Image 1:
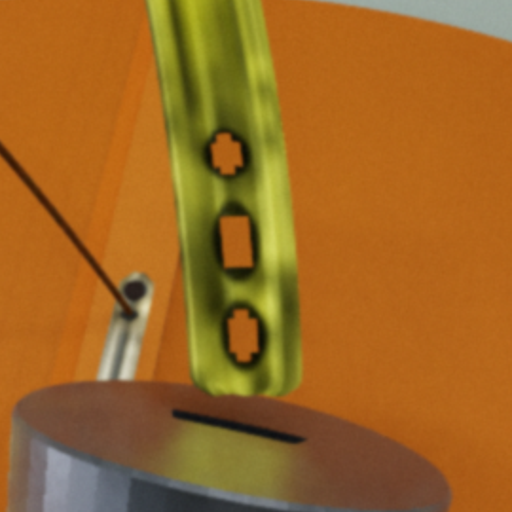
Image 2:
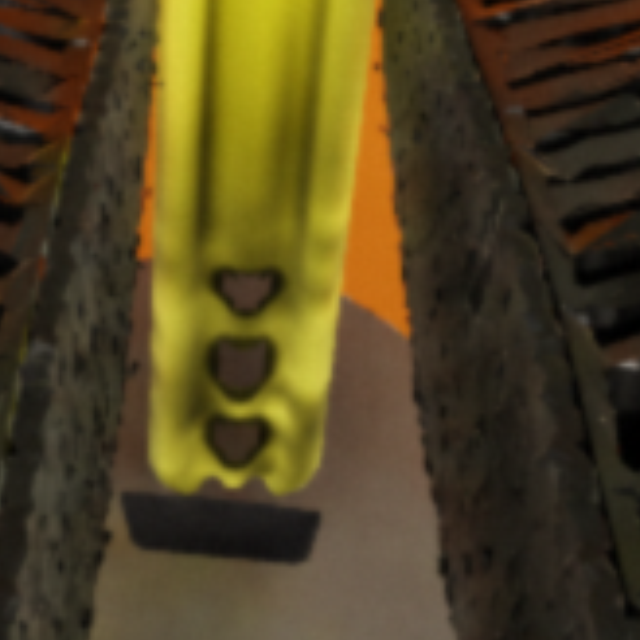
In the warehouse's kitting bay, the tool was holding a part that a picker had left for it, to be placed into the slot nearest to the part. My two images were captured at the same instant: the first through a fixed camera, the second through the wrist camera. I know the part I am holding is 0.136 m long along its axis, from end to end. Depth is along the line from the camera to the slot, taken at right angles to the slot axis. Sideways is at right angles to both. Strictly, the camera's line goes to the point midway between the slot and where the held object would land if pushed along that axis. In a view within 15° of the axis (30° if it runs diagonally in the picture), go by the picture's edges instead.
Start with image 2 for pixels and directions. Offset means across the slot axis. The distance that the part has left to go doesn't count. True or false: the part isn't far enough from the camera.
False

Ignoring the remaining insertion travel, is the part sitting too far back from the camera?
Yes.

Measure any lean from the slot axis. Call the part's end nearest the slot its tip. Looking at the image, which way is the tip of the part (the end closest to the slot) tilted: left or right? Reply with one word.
right

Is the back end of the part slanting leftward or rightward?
It slants leftward.

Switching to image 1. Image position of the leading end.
(245, 395)

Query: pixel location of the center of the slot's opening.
(236, 426)

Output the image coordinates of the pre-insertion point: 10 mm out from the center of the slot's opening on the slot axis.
(249, 341)

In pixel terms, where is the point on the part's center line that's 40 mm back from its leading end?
(212, 63)

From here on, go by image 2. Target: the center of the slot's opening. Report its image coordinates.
(221, 527)

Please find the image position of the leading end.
(233, 483)

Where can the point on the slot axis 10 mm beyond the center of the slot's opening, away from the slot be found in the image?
(249, 469)

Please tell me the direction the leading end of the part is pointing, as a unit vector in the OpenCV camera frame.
[-0.09, 0.67, 0.73]

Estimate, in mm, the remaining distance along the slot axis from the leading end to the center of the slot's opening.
3.5 mm

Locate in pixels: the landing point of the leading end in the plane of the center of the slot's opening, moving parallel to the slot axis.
(224, 504)

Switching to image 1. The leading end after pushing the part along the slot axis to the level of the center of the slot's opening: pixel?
(240, 423)

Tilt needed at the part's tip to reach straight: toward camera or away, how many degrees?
Away, 2°
